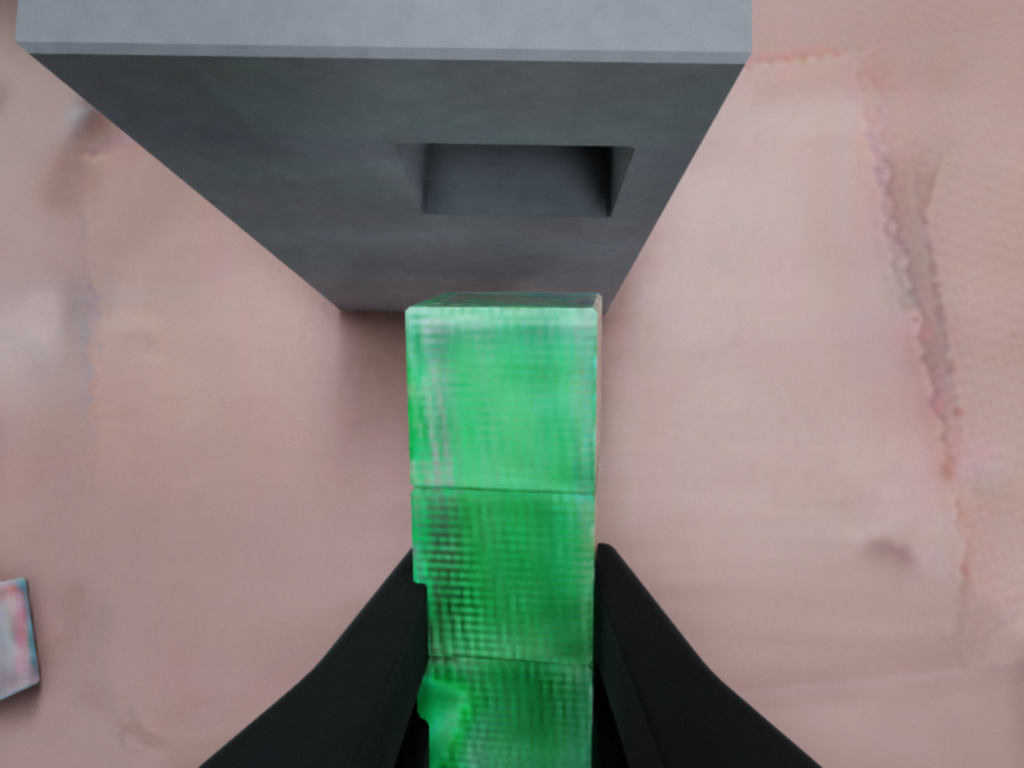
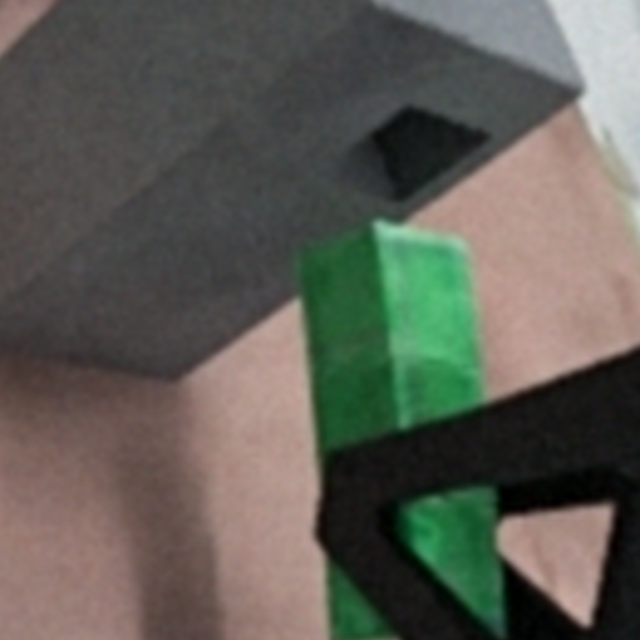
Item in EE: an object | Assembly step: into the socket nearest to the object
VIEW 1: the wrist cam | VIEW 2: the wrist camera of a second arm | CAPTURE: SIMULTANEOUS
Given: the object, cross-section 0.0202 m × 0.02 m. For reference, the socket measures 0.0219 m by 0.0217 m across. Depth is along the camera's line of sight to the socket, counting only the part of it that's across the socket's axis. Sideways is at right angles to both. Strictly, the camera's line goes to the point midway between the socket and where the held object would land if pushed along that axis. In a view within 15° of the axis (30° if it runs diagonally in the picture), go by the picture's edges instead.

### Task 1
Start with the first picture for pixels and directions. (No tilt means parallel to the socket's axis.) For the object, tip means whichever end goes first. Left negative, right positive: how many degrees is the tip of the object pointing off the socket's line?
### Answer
-2°
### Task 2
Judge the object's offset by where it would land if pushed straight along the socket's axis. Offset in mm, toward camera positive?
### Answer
-10 mm
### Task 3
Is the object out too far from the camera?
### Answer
Yes
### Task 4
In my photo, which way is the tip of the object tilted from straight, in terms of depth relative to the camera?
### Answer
Toward the camera
